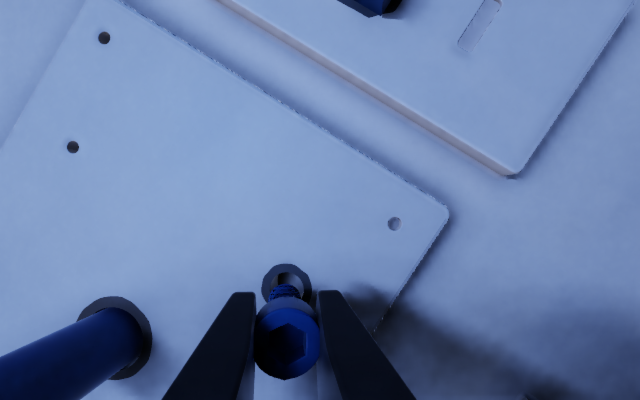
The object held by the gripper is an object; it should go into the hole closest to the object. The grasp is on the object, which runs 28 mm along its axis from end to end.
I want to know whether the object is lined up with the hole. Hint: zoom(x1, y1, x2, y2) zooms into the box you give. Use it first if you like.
zoom(220, 240, 330, 350)
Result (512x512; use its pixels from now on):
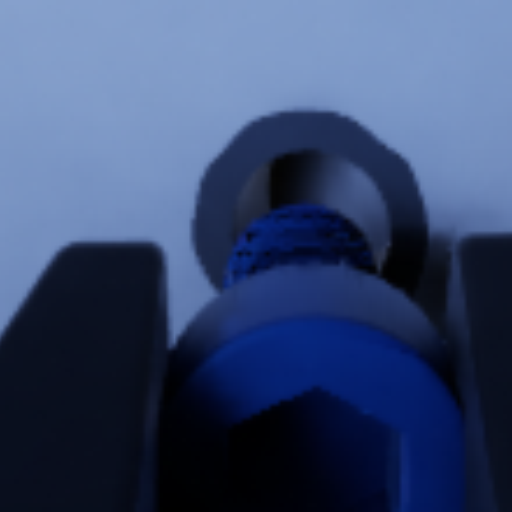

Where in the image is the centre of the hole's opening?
[310, 230]

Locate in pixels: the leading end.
[301, 275]

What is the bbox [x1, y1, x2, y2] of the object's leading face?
[225, 201, 376, 350]

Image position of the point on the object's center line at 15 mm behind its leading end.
[305, 367]

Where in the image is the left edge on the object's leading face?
[225, 278]

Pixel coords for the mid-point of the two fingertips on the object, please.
[282, 318]

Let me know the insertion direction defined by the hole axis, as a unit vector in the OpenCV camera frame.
[0.09, -0.01, 1.00]

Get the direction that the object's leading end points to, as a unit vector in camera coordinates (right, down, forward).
[-0.11, -0.01, 0.99]

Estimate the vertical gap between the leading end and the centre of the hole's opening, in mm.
1 mm

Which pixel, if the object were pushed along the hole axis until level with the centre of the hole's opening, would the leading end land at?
[306, 268]

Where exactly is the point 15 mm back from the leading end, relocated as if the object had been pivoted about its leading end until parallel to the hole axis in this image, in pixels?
[239, 369]

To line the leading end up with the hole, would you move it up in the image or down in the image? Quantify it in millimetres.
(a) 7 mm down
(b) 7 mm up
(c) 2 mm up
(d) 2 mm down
c

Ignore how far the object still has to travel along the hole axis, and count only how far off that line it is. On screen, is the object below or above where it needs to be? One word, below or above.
below

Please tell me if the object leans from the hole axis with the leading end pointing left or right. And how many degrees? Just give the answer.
Left, 11.4 deg

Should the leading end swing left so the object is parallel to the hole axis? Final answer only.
No
